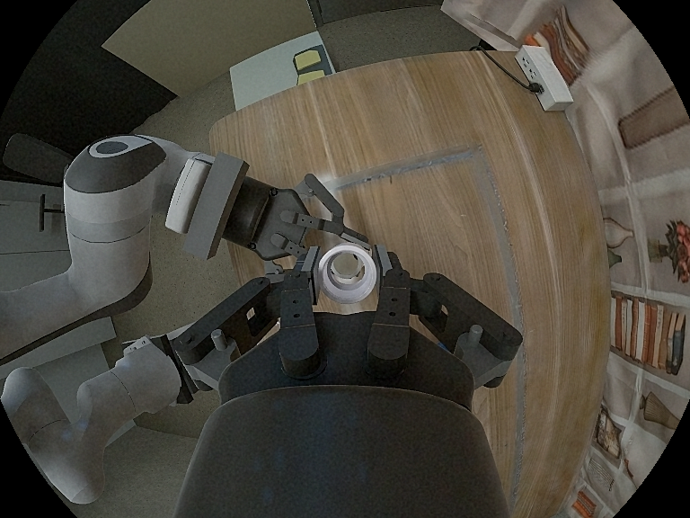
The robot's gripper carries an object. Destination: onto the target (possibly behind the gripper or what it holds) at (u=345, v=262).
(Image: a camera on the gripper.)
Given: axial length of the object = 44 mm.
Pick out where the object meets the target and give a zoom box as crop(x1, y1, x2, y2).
crop(290, 230, 390, 330)
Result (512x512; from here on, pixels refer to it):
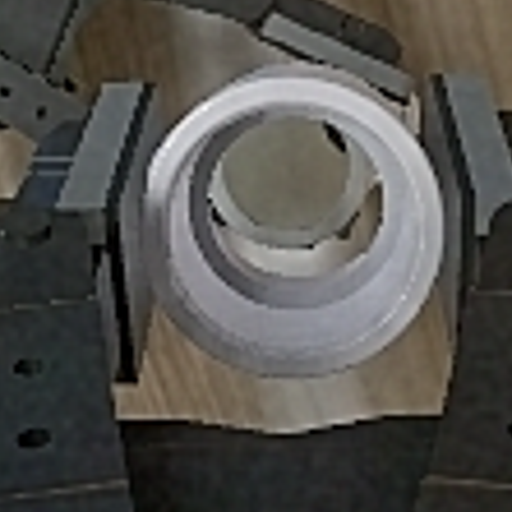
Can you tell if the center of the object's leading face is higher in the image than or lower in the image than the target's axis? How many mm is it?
lower, 0.2 mm
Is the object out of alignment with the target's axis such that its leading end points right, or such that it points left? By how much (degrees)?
left, 5.1°
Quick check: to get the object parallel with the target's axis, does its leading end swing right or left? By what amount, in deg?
right, 5.1°
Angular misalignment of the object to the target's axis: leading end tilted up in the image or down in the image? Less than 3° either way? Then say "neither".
neither
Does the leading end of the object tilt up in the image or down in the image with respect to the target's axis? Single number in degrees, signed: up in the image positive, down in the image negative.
2.3
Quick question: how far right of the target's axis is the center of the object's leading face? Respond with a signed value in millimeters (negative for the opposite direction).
5.1
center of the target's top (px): [285, 167]
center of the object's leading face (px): [300, 181]
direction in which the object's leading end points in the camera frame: [0.04, -0.10, 0.99]
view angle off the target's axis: 8.2°
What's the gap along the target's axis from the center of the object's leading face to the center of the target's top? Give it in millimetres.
Hard to tell from nearly end-on: roughly 11 to 33 mm. A side view would settle it.
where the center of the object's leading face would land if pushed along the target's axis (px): [317, 168]
